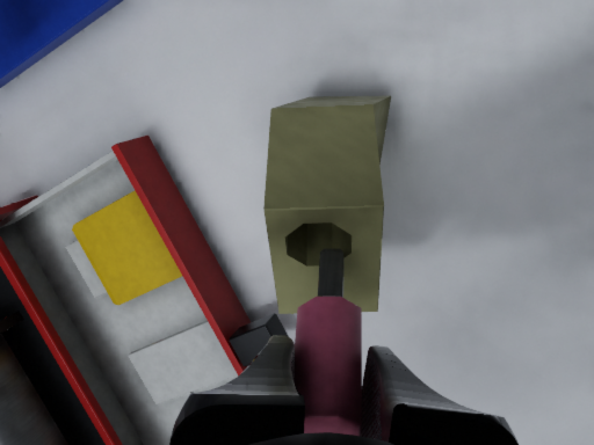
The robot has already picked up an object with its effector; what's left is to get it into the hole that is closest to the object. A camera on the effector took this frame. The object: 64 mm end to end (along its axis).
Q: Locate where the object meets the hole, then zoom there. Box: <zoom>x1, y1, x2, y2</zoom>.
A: <zoom>180, 175, 450, 445</zoom>
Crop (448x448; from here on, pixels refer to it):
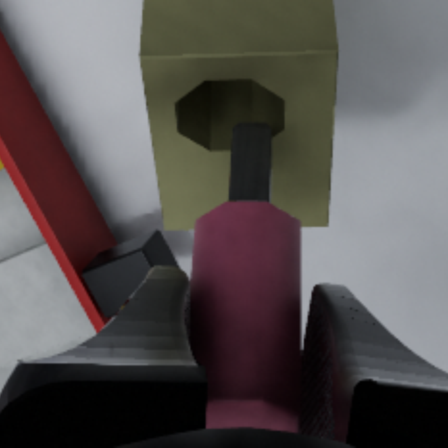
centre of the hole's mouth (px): (230, 116)

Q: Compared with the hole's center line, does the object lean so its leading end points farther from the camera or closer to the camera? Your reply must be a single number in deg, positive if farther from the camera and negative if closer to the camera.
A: -0.9
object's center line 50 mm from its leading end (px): (244, 351)
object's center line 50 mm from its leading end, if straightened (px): (259, 349)
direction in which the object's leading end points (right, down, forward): [0.07, -0.75, 0.66]
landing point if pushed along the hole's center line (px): (253, 129)

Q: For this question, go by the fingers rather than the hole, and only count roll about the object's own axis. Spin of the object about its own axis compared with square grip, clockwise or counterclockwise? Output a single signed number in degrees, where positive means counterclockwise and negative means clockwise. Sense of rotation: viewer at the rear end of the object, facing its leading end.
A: +6.5

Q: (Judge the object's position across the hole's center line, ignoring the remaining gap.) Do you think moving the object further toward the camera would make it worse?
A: No

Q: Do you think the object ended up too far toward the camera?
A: No
